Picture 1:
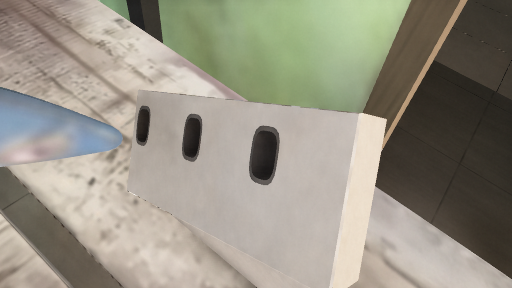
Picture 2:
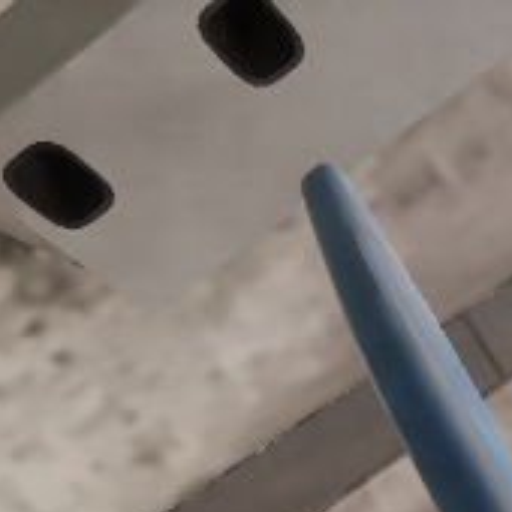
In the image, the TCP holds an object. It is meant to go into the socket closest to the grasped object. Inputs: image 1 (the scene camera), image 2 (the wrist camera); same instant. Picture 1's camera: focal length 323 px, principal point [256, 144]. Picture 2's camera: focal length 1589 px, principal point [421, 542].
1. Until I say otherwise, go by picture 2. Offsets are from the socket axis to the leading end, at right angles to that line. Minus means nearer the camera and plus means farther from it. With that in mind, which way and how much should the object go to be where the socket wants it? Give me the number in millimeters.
-1.6 mm
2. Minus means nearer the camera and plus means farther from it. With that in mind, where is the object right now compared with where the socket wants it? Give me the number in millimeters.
+1.6 mm
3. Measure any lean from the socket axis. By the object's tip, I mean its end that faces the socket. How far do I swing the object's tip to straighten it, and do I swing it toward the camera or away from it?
3°, toward the camera
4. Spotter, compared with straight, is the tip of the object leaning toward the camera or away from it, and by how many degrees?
Away from the camera, 3°
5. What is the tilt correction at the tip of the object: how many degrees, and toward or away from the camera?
3° toward the camera
